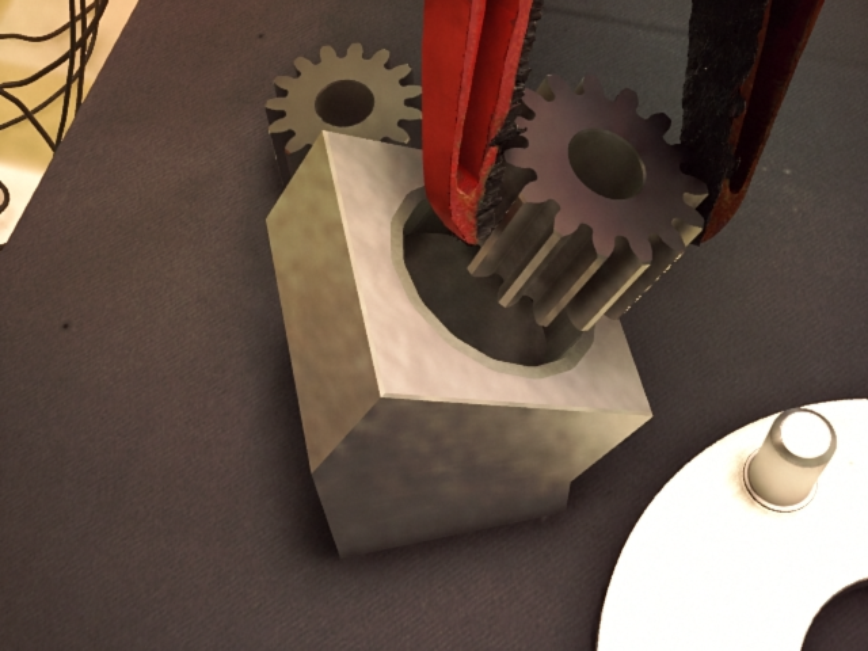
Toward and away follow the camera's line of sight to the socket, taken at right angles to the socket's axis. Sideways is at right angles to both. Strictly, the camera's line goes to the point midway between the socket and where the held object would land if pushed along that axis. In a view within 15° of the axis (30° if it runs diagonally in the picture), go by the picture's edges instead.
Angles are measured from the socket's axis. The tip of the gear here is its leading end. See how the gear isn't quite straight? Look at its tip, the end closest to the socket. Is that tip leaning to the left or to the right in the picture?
Right

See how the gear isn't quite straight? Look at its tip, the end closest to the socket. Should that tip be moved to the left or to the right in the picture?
Left

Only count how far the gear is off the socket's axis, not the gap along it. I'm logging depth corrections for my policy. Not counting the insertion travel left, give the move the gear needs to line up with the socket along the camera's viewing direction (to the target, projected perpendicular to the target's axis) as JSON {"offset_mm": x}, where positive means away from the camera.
{"offset_mm": -1.8}

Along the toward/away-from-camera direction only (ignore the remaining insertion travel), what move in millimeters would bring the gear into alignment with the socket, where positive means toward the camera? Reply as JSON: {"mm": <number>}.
{"mm": 1.8}

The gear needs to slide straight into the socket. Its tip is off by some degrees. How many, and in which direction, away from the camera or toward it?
10 degrees, away from the camera.

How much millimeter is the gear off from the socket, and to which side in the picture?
2.7 mm to the right

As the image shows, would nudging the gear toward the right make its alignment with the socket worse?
Yes

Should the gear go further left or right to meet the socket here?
left
